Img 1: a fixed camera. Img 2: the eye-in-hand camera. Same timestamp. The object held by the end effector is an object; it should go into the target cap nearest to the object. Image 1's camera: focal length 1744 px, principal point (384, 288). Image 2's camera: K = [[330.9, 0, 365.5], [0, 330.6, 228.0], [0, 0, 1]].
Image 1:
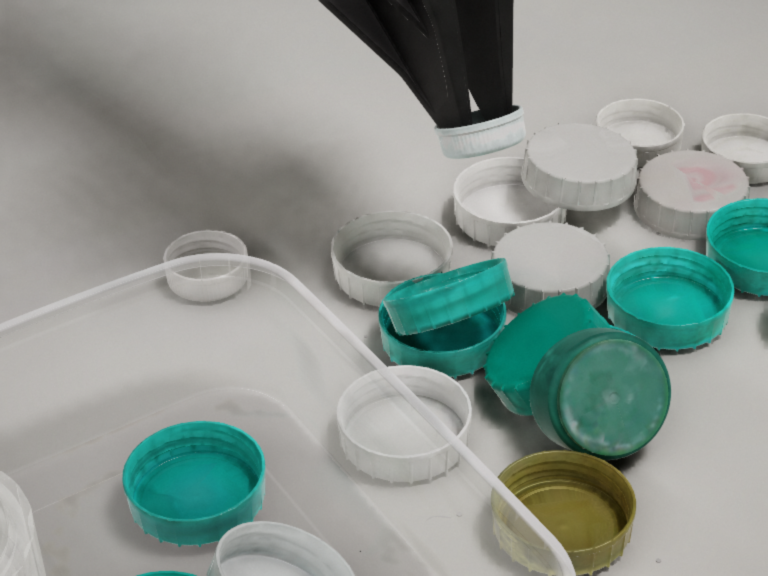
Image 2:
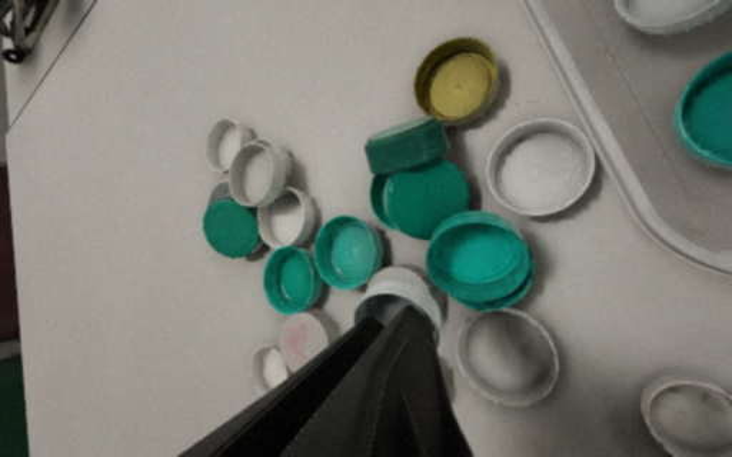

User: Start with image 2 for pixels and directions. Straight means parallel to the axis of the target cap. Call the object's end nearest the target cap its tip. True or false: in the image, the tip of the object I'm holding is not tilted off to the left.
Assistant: True
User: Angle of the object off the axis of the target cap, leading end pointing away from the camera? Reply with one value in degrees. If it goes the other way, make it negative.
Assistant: 7.6
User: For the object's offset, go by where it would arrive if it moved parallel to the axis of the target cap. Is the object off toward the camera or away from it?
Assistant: toward
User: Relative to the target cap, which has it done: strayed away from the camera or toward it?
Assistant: toward
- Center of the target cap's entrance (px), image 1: (444, 279)
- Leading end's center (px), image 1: (485, 148)
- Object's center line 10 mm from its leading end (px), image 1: (478, 117)
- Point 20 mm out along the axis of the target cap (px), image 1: (423, 219)
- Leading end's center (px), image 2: (401, 310)
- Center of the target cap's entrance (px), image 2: (475, 264)
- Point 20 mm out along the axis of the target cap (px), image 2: (477, 298)
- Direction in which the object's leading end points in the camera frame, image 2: [0.33, -0.40, 0.85]
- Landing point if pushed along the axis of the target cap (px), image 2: (413, 250)
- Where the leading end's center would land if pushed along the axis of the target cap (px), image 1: (521, 254)
